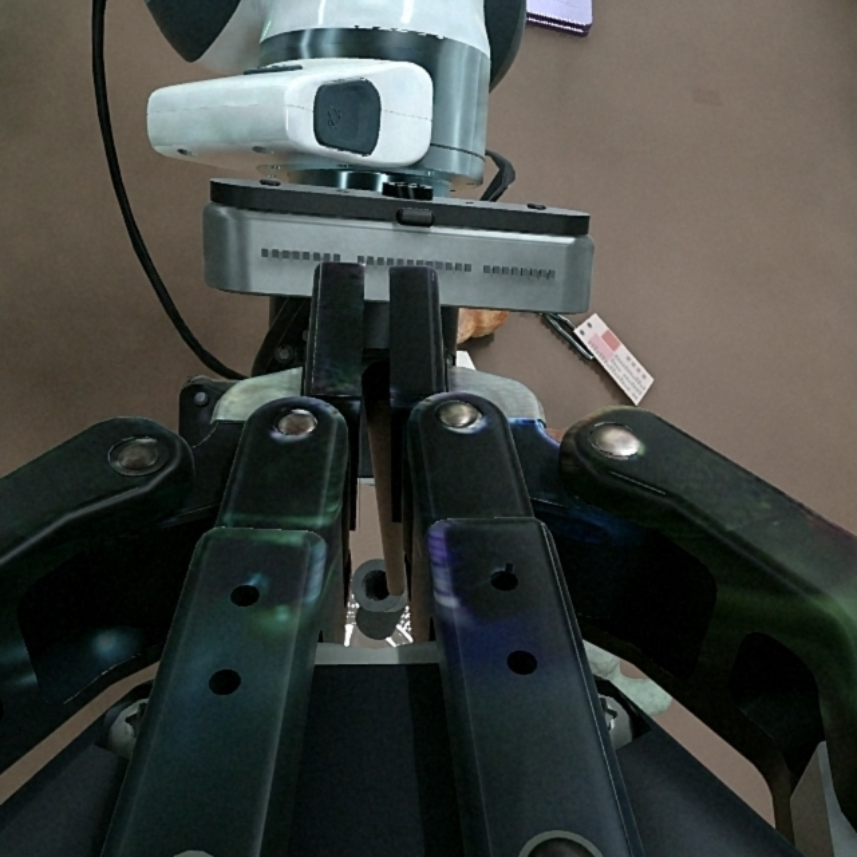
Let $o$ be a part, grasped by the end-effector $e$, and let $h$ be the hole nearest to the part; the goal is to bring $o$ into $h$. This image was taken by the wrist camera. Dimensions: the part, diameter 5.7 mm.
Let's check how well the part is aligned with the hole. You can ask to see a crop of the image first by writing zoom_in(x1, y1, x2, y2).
zoom_in(340, 520, 480, 660)
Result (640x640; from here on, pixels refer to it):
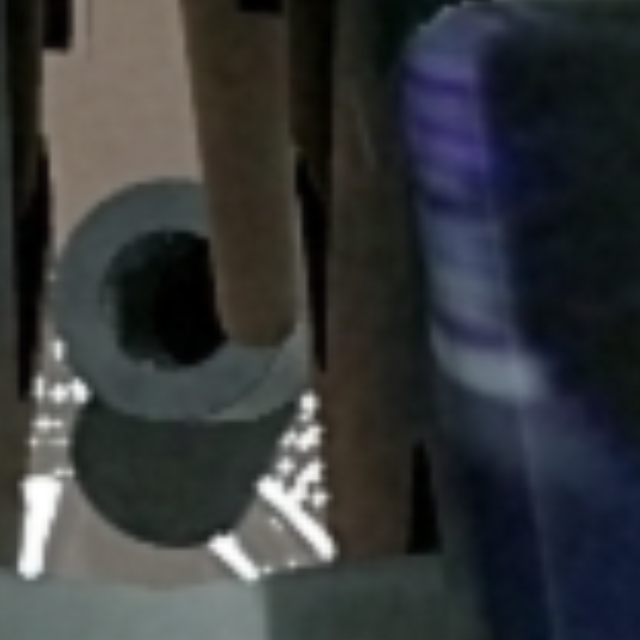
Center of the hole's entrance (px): [169, 299]
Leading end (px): [259, 308]
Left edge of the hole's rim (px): [98, 299]
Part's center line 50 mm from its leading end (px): [251, 179]
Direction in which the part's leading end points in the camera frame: [-0.02, 0.31, 0.95]
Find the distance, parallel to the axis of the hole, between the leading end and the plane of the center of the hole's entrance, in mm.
Can't tell exactly when looking along the axis: roughly 2 to 37 mm. A side view would help.
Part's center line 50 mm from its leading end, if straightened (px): [178, 288]
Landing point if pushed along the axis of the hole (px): [297, 318]
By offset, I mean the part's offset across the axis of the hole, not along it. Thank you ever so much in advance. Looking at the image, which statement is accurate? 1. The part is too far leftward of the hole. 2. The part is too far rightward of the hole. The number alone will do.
2
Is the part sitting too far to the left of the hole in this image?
No
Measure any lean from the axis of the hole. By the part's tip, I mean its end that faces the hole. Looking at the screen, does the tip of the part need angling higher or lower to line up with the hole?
Higher
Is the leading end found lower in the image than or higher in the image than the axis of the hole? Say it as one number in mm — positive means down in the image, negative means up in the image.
+1.5
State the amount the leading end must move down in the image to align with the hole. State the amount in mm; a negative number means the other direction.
-1.5
